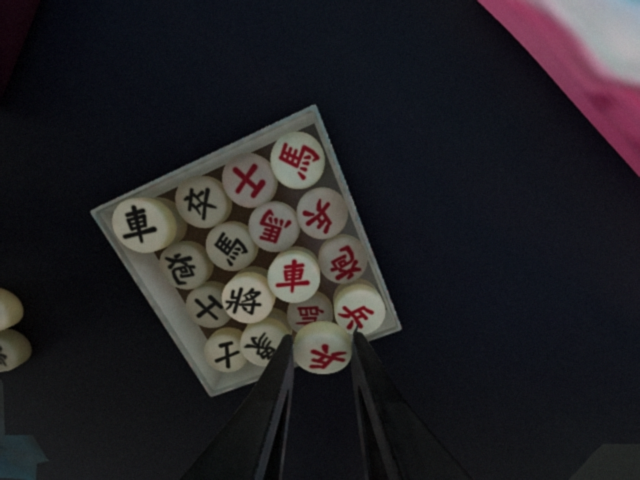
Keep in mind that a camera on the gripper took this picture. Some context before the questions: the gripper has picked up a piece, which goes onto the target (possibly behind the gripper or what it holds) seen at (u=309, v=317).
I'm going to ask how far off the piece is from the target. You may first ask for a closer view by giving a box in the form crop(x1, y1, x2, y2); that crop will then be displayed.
crop(240, 270, 380, 410)
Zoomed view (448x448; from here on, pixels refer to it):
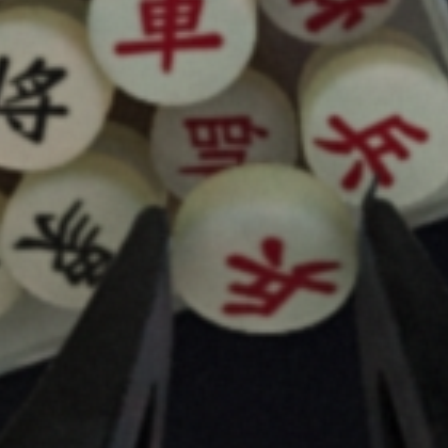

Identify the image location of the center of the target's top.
[223, 152]

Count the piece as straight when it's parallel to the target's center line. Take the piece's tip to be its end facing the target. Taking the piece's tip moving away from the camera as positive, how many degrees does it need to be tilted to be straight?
12°

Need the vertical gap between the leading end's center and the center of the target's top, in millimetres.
18.4 mm

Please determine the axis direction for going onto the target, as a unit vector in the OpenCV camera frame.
[0.01, -0.22, 0.97]

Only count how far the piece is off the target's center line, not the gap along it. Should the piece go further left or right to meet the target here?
left

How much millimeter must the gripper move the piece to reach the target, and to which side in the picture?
7.1 mm to the left

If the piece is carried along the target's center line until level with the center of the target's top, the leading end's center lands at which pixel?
[263, 153]

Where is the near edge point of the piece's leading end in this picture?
[268, 157]

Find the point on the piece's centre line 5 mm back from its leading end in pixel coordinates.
[263, 252]

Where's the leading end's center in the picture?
[264, 223]

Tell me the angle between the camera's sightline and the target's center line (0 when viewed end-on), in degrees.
32 deg

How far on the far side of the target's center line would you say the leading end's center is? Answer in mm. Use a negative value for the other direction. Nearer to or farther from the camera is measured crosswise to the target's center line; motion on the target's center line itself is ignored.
0.0

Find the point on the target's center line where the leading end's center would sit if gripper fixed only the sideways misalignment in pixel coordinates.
[217, 221]

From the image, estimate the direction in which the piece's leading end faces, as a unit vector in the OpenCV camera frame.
[0.02, -0.42, 0.91]
